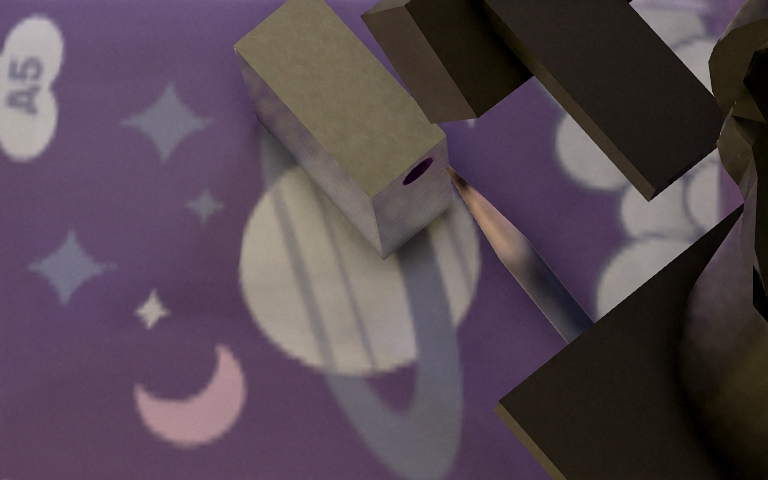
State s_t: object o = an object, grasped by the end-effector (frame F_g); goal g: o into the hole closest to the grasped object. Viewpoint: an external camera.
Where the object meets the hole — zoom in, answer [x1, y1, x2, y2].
[340, 90, 540, 290]
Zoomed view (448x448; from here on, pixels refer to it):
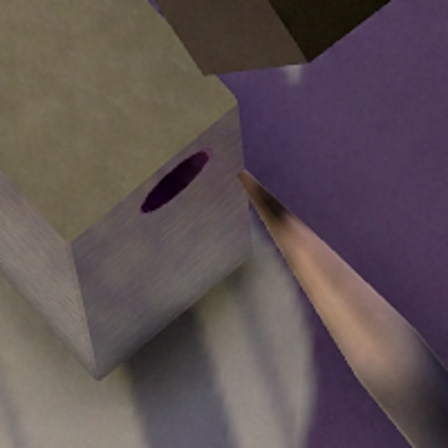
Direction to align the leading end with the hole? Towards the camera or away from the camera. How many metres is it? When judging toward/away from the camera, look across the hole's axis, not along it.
Towards, 0.0013 m
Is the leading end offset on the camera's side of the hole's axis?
No
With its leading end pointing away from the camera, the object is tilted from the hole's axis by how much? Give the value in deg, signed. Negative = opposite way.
-10.7
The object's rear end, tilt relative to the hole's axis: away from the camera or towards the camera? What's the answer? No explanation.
Away
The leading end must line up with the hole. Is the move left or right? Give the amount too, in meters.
Left, 0.0052 m
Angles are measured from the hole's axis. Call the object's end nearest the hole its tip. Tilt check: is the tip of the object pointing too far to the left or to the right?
right
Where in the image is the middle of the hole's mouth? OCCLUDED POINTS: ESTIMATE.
[175, 181]
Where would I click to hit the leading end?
[240, 172]
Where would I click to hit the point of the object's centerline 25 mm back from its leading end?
[406, 378]
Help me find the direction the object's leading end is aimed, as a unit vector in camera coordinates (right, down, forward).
[-0.63, -0.78, 0.05]
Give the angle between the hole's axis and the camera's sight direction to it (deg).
75.8°
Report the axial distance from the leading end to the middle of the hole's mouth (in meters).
0.0032 m
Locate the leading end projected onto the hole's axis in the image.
[197, 206]
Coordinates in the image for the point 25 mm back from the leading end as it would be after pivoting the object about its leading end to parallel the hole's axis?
[415, 364]
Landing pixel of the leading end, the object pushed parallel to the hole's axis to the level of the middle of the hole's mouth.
[218, 147]
